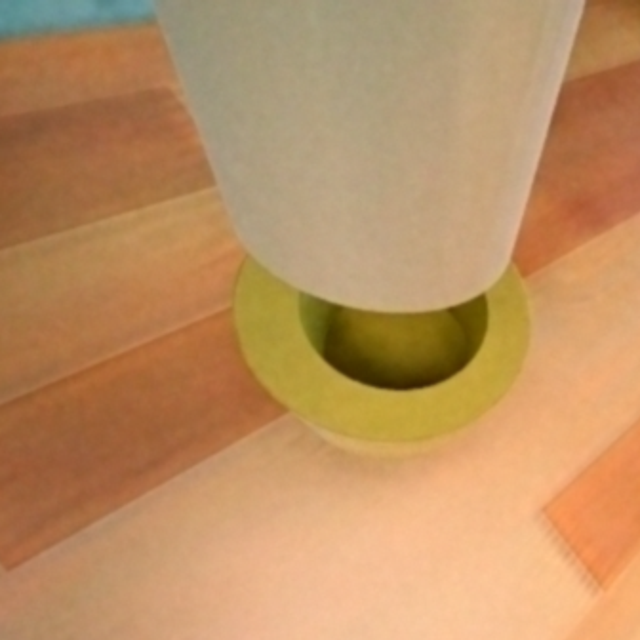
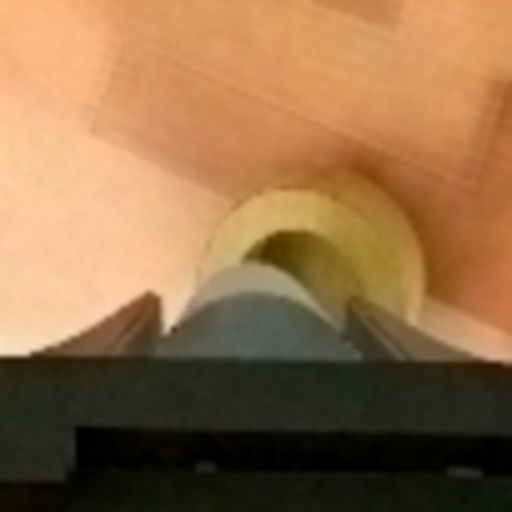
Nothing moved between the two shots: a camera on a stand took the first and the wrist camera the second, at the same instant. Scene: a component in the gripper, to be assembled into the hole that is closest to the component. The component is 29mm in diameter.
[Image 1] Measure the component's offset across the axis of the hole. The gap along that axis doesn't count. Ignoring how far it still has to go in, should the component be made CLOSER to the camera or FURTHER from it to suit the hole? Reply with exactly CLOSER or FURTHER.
FURTHER
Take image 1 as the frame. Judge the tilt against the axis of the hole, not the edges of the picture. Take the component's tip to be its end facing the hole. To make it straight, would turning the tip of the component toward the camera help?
No
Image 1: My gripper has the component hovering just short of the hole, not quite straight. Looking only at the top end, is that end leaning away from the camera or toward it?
Away from the camera.
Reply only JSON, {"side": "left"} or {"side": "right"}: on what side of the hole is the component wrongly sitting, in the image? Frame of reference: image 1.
{"side": "left"}
